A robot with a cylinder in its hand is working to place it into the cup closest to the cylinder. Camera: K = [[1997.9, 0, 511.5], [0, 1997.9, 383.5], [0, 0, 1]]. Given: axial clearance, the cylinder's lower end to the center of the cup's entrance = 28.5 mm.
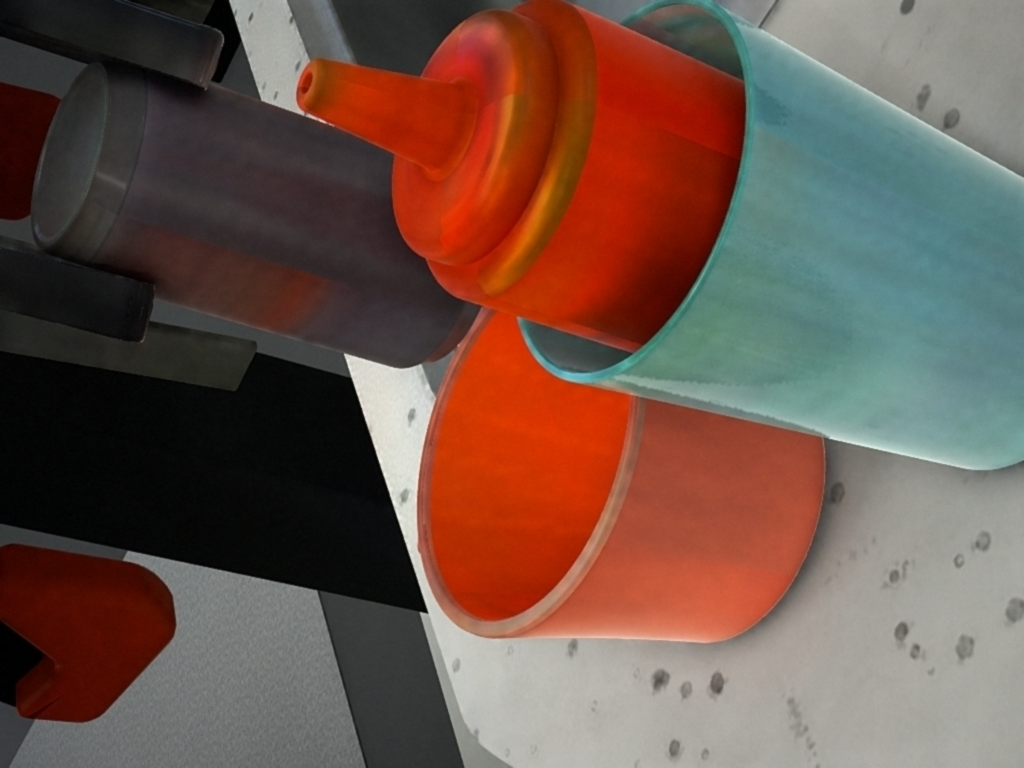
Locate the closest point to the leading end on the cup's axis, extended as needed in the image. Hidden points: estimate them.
(350, 392)
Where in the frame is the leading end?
(447, 276)
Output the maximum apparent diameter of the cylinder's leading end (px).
186
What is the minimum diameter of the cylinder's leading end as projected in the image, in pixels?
87
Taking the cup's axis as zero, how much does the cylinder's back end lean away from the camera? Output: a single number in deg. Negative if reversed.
0
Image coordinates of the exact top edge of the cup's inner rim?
(572, 266)
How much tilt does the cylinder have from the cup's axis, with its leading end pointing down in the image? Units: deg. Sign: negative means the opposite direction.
0
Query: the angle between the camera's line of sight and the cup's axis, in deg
59
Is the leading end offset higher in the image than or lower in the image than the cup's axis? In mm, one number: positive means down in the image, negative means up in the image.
-19.1
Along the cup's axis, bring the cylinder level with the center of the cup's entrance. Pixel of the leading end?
(619, 332)
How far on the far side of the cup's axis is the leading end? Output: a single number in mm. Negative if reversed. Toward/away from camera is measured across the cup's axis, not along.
-17.8
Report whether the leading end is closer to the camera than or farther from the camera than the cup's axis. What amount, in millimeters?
17.8 mm closer
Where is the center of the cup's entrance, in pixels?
(518, 440)
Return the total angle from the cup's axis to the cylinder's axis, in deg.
0
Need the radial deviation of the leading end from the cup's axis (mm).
26.1
